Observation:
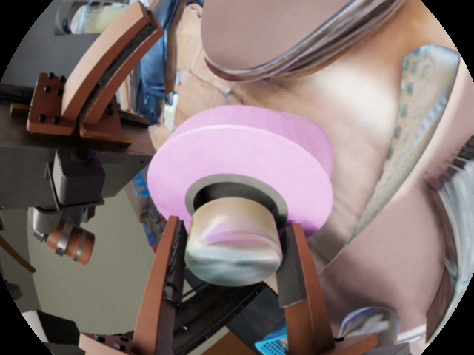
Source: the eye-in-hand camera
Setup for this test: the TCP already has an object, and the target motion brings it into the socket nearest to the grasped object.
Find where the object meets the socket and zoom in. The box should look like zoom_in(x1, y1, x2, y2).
zoom_in(170, 140, 330, 300)
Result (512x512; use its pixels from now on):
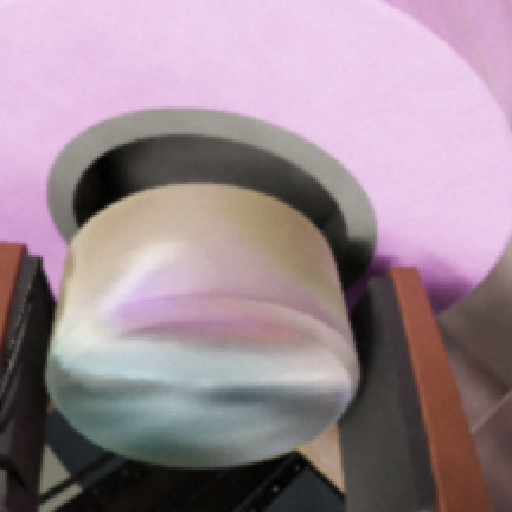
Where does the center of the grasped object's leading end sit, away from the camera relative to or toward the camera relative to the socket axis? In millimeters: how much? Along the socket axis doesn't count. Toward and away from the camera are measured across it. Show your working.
Leading end at (199, 294), socket at (207, 238)
Gap along the axis ≈ 9.5 mm
Pushed straight in, it lands at (208, 250)
Its miss has a component of 10.8 px away from the camera
Scale that way ≈ 3.13 px/mm
Offset = 10.8 / 3.13 = 3.5 mm
Answer: Away, 3.5 mm
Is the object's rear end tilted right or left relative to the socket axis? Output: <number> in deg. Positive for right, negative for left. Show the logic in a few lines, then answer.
Leading end at (199, 294)
20 mm back along its center line: (202, 395)
If it were straight, that would be at (179, 403)
The difference has a component of 20.5 px right
At about 6.73 px/mm, that's 20.5 / 6.73 = 3.0 mm
Its rear end leans asin(3.0 / 20) = 9° that way, so its leading end points left
Answer: 9
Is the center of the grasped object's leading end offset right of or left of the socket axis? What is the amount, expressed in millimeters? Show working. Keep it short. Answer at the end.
Leading end at (199, 294), socket at (207, 238)
Gap along the axis ≈ 9.5 mm
Pushed straight in, it lands at (208, 250)
Its miss has a component of 2.5 px right
Scale that way ≈ 5.65 px/mm
Offset = 2.5 / 5.65 = 0.4 mm
Answer: Right, 0.4 mm
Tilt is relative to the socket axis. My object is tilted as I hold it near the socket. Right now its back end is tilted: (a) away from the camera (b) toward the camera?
b
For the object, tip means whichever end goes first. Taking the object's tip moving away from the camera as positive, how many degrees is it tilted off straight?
12°
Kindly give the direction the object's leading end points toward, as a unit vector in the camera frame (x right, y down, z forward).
[-0.03, -0.52, 0.85]
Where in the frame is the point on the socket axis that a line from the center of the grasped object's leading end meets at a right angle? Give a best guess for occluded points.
(199, 284)
